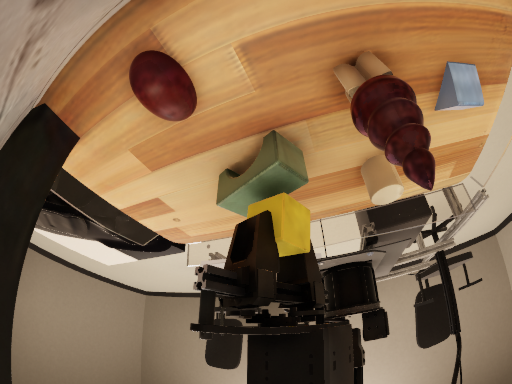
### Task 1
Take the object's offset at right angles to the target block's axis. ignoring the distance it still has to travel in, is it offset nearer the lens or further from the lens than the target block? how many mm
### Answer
further from the lens, 2.2 mm
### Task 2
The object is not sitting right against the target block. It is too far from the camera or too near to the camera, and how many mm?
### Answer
Too far from the camera, by 2.2 mm.
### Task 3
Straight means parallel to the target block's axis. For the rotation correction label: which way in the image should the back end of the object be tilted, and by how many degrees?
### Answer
Right, 6.7°
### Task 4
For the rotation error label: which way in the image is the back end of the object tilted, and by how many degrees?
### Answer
Left, 6.7°
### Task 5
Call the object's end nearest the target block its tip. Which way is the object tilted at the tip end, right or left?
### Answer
Right
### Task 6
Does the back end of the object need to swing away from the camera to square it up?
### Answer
No
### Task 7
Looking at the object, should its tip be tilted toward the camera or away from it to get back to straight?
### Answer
away
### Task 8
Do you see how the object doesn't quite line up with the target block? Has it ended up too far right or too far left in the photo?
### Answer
It's ended up too far right.
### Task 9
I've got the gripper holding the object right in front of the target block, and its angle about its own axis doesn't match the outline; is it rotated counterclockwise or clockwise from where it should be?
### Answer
It's rotated 4.9° clockwise from where it should be.
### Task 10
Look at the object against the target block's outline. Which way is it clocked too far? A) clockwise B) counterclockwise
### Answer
A
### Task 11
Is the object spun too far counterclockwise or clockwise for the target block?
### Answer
Clockwise
